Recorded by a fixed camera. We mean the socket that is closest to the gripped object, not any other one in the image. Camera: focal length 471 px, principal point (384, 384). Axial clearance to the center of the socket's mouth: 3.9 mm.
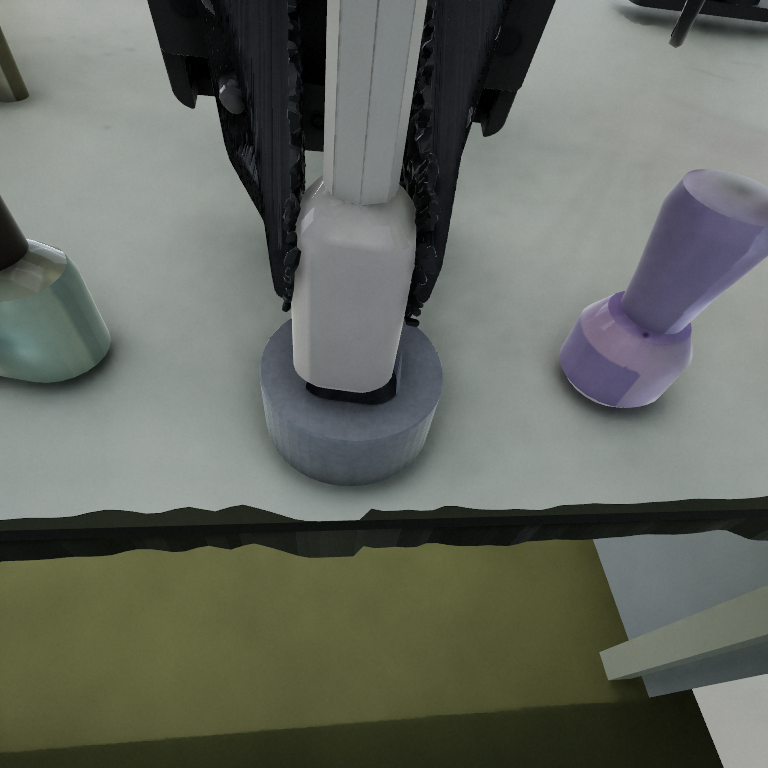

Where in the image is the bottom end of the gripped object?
(345, 358)

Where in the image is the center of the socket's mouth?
(353, 363)

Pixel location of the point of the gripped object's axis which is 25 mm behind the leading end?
(353, 271)

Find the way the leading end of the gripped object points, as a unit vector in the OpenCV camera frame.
[-0.12, 0.63, 0.77]

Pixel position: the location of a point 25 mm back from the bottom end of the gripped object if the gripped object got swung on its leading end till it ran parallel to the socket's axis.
(351, 271)

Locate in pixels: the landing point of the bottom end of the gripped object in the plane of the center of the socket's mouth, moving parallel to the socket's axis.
(344, 369)

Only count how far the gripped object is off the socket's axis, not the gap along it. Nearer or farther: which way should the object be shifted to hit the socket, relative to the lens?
Farther

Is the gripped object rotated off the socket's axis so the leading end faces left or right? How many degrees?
1° left

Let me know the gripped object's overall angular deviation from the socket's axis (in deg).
1
